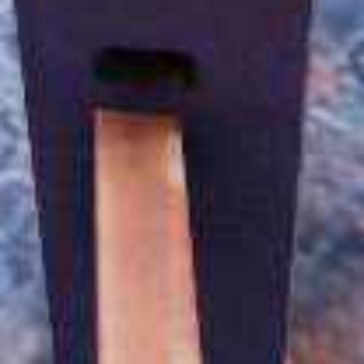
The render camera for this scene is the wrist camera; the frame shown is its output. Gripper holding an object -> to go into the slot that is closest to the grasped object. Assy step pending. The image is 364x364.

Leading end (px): (137, 115)
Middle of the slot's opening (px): (144, 67)
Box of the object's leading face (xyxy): [94, 108, 179, 122]
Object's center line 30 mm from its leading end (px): (143, 307)
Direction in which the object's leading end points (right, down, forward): [-0.01, -0.76, 0.65]
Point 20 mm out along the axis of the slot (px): (118, 182)
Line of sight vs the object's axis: 44°
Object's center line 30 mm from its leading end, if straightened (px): (97, 297)
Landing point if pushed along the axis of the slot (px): (139, 104)

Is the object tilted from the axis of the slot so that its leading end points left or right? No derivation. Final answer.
Left

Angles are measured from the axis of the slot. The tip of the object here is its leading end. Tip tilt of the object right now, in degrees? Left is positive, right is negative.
+10°

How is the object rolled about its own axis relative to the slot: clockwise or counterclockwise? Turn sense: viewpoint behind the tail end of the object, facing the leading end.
Clockwise

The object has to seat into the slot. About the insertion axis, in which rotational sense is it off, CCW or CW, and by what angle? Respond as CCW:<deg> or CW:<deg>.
CW:12

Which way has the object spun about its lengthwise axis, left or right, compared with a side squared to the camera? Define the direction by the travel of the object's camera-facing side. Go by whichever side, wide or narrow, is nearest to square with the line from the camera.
Right

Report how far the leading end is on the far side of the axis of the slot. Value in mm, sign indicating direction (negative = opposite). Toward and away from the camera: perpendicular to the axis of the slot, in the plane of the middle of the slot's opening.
+6

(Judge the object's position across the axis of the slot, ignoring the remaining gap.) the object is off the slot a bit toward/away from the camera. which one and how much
away, 6 mm
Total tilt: 10°
